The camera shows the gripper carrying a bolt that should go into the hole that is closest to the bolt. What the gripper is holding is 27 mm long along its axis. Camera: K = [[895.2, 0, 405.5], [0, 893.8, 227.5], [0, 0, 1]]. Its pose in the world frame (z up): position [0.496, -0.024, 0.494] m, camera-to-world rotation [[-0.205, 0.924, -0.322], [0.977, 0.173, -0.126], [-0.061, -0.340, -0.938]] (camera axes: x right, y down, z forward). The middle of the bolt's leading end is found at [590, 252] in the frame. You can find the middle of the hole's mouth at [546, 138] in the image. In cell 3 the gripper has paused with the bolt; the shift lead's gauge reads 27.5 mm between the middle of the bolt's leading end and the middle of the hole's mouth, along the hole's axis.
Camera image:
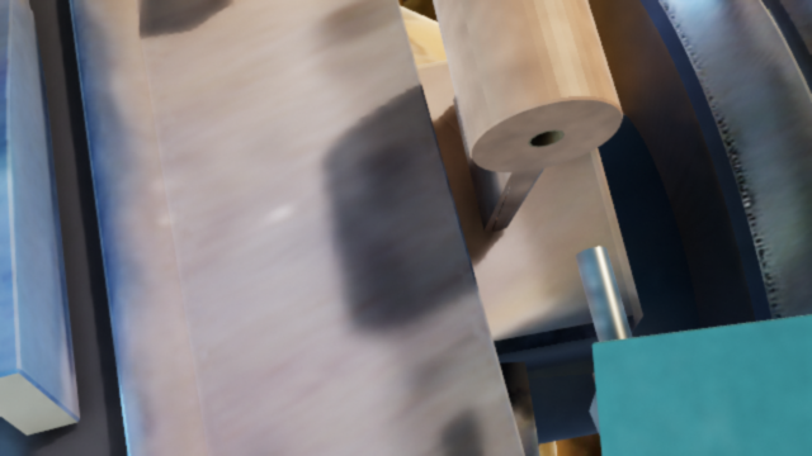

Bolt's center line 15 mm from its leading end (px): [612, 329]
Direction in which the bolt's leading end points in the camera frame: [-0.19, -0.92, 0.34]
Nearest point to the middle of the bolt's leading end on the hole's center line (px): [580, 264]
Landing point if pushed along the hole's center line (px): [554, 123]
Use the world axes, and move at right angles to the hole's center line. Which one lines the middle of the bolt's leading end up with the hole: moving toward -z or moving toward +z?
-z
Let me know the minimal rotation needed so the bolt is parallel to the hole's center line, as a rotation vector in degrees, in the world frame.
[0, 0, 0]
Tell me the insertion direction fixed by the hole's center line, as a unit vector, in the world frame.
[-0.92, -0.39, 0.00]
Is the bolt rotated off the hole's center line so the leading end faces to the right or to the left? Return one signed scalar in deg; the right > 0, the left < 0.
0
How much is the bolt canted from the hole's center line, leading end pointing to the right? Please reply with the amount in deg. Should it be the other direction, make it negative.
0
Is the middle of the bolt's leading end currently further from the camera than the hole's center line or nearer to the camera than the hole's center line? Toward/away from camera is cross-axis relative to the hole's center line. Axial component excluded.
Nearer
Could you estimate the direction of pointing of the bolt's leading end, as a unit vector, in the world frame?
[-0.92, -0.39, 0.00]
